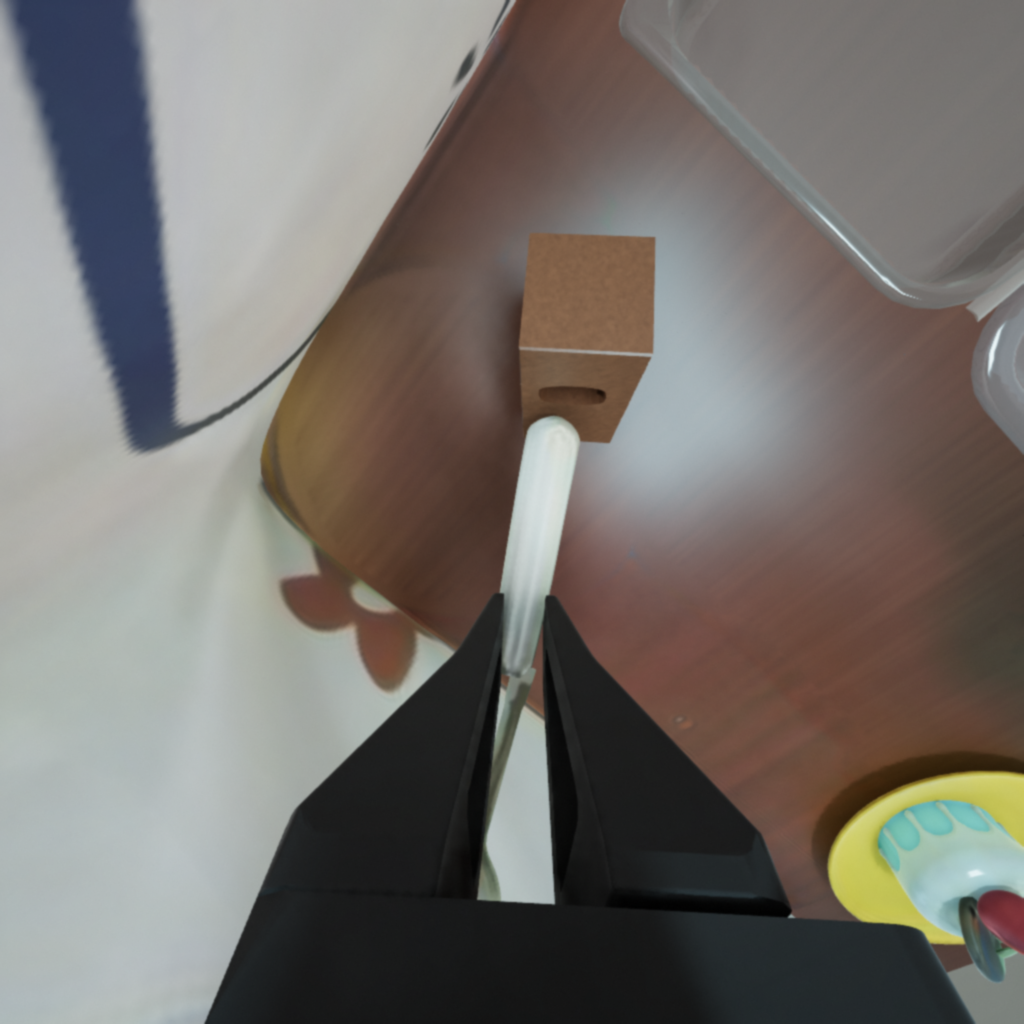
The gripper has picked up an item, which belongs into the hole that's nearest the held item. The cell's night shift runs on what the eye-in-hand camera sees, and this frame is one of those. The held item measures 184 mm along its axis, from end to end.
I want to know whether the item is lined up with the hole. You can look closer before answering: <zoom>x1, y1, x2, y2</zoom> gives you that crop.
<zoom>410, 350, 700, 640</zoom>
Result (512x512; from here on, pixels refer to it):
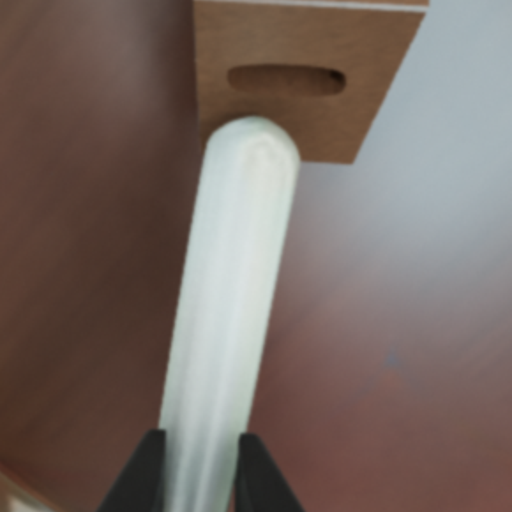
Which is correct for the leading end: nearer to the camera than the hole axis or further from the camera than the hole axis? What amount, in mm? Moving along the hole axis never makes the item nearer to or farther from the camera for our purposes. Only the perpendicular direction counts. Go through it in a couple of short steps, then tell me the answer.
Leading end at (259, 121), hole at (286, 81)
Gap along the axis ≈ 3.2 mm
Pushed straight in, it lands at (260, 105)
Its miss has a component of 24.6 px further from the camera
Scale that way ≈ 2.64 px/mm
Offset = 24.6 / 2.64 = 9.3 mm
Final answer: 9.3 mm further
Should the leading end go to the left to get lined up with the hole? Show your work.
Leading end at (259, 121), hole at (286, 81)
Gap along the axis ≈ 3.2 mm
Pushed straight in, it lands at (260, 105)
Its miss has a component of 23.7 px to the left
Scale that way ≈ 5.59 px/mm
Offset = 23.7 / 5.59 = 4.2 mm
Final answer: no
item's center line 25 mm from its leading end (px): (234, 248)
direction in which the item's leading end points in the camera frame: [0.20, -0.96, 0.21]
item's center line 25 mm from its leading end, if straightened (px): (250, 250)
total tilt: 6°
